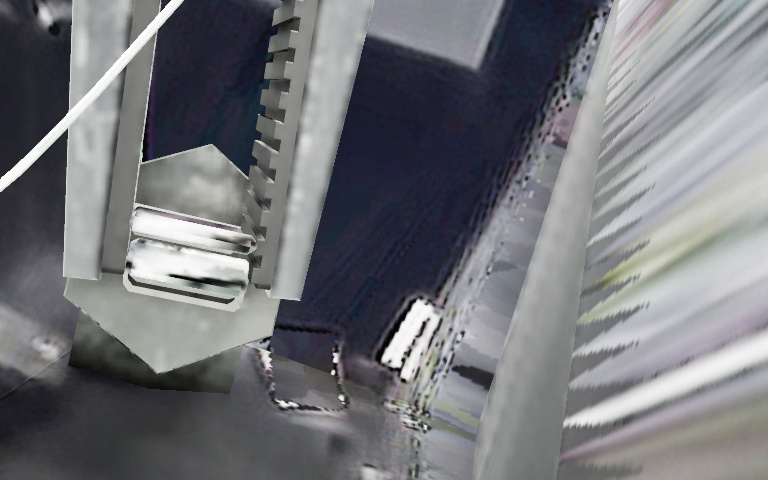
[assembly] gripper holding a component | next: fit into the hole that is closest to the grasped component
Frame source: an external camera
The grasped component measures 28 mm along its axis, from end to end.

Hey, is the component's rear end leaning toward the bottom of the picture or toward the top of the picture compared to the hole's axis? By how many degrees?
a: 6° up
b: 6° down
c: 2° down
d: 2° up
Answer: a
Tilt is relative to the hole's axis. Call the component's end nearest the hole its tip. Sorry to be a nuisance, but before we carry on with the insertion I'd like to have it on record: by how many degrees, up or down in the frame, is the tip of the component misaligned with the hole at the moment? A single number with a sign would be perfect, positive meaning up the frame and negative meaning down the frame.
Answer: -6°
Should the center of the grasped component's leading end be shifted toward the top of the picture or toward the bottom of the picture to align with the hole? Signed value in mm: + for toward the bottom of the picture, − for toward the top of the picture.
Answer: 0.4
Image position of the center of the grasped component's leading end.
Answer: [185, 256]
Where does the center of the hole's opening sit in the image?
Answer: [185, 258]
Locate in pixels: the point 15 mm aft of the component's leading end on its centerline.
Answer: [186, 249]
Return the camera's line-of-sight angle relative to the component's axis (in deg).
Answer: 4
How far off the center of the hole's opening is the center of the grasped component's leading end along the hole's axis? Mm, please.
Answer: Can't tell exactly when looking along the axis: roughly 0 to 10 mm. A look from the side would help.
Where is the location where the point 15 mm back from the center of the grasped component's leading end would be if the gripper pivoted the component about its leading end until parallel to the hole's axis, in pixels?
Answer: [186, 259]
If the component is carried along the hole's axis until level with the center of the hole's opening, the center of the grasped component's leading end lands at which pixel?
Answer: [184, 256]
